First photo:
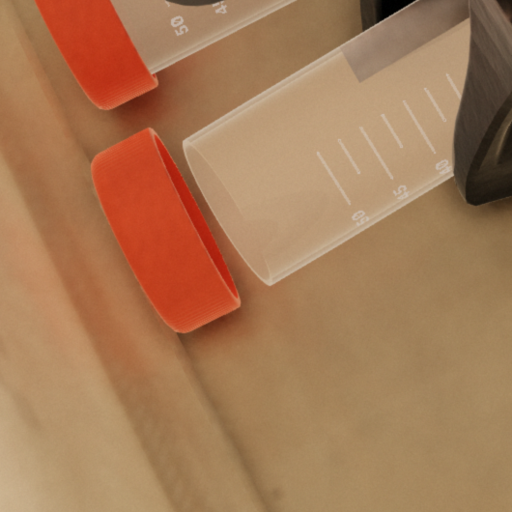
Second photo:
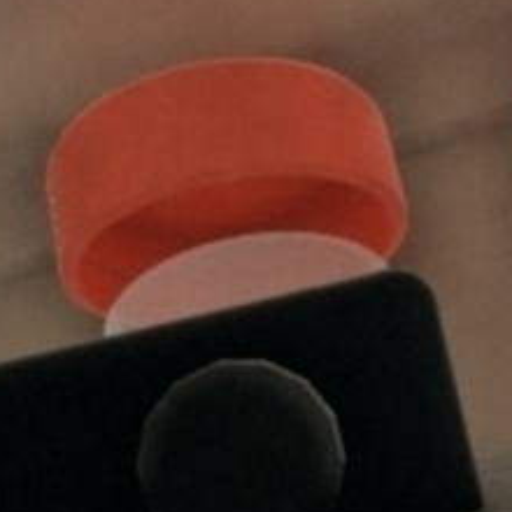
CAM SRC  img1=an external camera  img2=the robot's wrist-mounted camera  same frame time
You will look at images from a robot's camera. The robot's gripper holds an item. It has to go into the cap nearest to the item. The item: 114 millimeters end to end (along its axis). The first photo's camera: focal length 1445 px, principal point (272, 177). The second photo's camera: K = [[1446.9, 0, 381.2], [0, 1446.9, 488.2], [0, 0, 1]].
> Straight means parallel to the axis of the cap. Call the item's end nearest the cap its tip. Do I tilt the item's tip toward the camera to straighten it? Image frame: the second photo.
Yes.

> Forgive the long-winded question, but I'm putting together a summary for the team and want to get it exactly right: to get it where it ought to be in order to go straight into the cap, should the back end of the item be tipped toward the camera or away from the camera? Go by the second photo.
Away

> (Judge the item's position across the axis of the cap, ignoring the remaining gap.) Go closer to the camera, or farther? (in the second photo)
Closer.

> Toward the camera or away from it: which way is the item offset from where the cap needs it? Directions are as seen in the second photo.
Away
